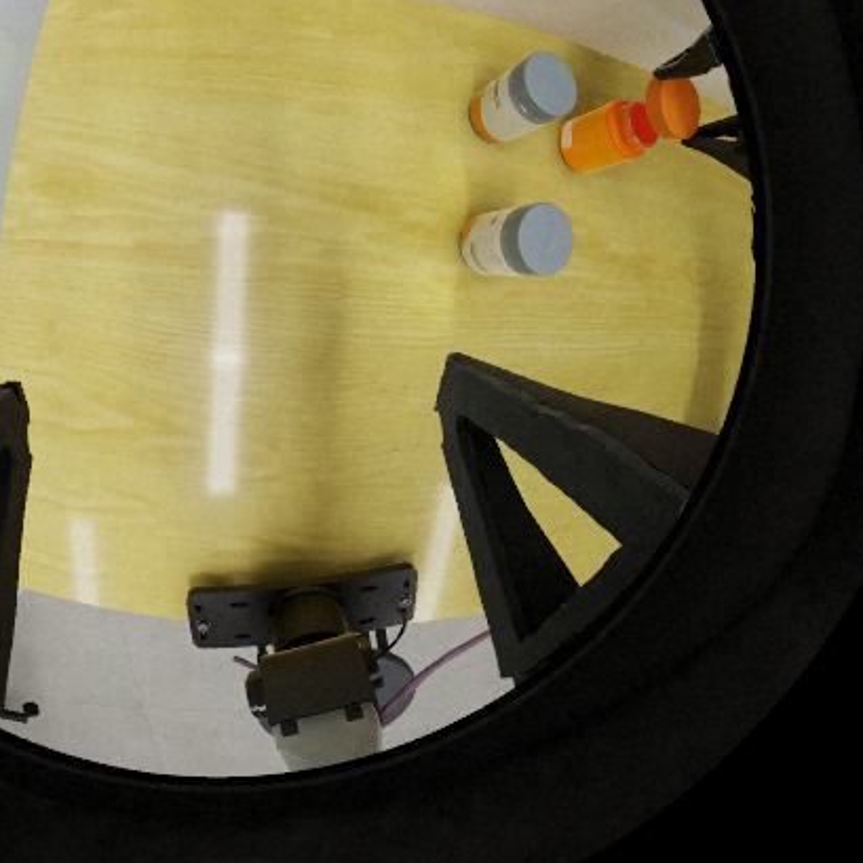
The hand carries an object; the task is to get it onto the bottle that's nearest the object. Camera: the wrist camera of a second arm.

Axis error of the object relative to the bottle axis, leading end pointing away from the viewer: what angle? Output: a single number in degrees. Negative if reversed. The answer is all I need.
+6
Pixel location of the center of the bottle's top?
[644, 123]
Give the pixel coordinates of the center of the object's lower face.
[665, 106]
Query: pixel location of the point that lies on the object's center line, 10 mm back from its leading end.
[674, 105]
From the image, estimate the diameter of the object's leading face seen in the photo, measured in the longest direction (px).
67 px
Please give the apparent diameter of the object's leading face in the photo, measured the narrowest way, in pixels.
39 px
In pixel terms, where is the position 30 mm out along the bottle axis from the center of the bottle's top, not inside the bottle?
[669, 114]
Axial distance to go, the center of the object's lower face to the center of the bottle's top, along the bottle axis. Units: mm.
32.0 mm
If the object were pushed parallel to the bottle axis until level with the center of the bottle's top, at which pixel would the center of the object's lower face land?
[639, 116]
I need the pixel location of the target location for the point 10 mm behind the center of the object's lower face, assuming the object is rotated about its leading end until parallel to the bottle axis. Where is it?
[674, 103]
